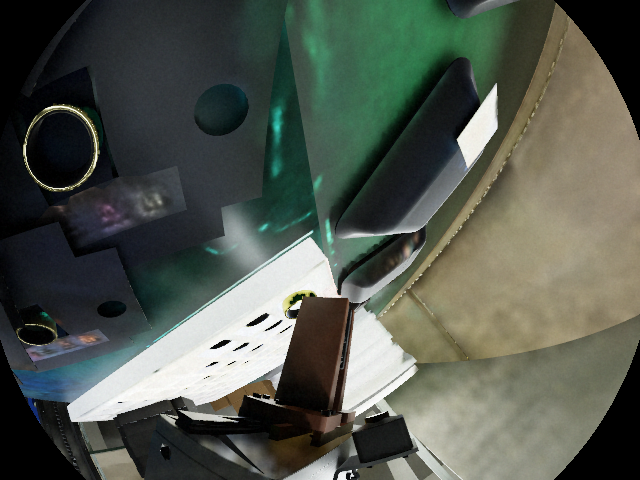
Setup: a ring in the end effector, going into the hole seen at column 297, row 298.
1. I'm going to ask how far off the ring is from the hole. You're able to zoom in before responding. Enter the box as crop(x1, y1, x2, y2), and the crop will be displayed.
crop(240, 230, 350, 340)
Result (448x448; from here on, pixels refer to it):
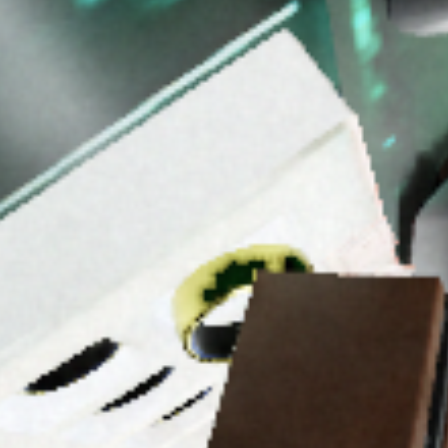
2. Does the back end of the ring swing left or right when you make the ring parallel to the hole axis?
right
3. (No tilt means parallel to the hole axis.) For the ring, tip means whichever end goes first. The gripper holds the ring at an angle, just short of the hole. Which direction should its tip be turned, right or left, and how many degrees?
Left, 9.4 degrees
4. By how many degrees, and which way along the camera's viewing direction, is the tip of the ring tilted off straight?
13.9° away from the camera
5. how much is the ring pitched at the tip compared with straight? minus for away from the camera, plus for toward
-13.9°
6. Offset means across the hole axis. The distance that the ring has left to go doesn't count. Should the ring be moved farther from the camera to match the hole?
Yes
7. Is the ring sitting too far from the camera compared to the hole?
No
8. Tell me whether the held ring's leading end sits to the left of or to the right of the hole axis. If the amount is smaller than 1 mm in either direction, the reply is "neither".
neither
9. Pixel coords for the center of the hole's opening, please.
x=235, y=278
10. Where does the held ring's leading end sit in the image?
x=240, y=287
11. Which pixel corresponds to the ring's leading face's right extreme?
x=308, y=255
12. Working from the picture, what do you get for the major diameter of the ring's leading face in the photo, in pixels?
151 px
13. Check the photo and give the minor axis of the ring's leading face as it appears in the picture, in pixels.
76 px
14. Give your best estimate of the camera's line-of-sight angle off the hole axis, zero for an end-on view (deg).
72.7°
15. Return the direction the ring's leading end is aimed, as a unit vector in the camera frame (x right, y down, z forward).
[-0.38, -0.65, 0.66]
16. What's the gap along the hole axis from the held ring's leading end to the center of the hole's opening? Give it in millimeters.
6 mm
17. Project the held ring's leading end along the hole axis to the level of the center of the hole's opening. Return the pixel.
x=220, y=257
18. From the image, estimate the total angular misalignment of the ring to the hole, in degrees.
16.8°
